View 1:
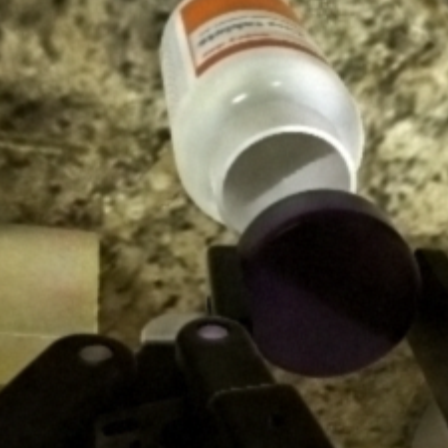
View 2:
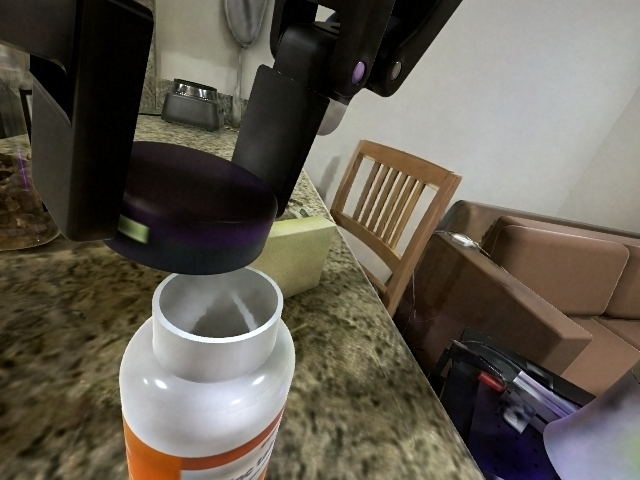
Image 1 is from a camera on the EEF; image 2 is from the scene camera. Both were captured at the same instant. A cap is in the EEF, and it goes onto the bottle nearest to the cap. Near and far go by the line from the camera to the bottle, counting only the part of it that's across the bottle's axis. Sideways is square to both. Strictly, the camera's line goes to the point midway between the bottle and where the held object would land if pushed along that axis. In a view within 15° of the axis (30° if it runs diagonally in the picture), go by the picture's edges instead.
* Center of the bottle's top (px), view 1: (286, 190)
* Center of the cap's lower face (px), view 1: (318, 271)
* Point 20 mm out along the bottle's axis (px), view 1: (304, 236)
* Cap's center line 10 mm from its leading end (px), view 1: (326, 291)
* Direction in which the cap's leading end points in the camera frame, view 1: [-0.05, -0.33, 0.94]
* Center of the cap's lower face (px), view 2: (188, 224)
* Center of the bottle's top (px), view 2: (222, 295)
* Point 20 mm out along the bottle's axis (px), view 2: (229, 231)
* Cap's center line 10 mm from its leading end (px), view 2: (196, 190)
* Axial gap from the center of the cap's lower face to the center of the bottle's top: 18.2 mm
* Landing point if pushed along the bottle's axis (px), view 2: (186, 282)
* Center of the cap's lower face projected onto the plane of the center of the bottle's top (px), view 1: (301, 227)
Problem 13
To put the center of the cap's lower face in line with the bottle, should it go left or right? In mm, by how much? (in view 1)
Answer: 0.0 mm
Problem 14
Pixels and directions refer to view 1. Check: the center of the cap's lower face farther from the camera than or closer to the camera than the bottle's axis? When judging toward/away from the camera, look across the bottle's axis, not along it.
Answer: Farther
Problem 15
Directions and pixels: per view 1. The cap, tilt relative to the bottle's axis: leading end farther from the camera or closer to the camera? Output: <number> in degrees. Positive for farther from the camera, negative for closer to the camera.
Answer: +10
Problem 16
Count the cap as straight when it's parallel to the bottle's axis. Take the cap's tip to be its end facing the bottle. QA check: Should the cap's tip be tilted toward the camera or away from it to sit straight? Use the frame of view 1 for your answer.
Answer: The tip should be tilted 10° toward the camera.
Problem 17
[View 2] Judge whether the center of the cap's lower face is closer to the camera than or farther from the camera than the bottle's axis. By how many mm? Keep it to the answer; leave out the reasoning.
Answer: Farther, 5.9 mm
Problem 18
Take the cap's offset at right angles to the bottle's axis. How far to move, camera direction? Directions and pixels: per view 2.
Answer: 5.9 mm toward the camera.
